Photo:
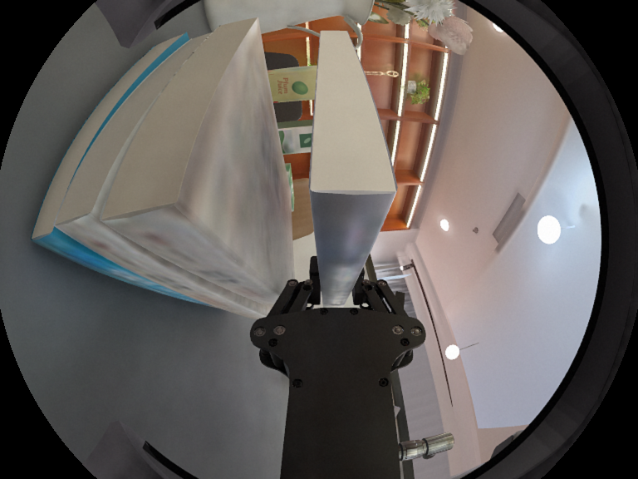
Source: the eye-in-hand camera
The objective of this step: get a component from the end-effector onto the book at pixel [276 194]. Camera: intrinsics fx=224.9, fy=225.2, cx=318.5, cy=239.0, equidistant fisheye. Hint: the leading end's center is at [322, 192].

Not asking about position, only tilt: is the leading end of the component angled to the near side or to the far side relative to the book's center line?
far side

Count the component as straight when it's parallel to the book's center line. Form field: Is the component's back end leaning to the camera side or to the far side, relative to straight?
The back end leans 5° to the camera side.

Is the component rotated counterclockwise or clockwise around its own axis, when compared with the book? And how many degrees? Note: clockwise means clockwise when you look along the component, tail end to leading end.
clockwise, 3°

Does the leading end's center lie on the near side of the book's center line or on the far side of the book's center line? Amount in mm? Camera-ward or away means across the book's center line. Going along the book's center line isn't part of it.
Can't tell exactly from this view: probably between 11.0 mm to the far side and 34.0 mm to the far side. A closer look or another angle would help.

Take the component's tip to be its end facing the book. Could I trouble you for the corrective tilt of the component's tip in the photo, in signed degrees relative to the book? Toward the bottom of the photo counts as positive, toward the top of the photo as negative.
+4°
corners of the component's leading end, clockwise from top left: [320, 30], [324, 192], [323, 312], [308, 191]
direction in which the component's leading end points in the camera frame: [-1.00, 0.00, 0.04]
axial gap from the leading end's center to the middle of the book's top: 37.0 mm
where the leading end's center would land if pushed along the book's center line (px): [279, 196]
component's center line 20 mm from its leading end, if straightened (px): [345, 191]
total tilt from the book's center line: 6°
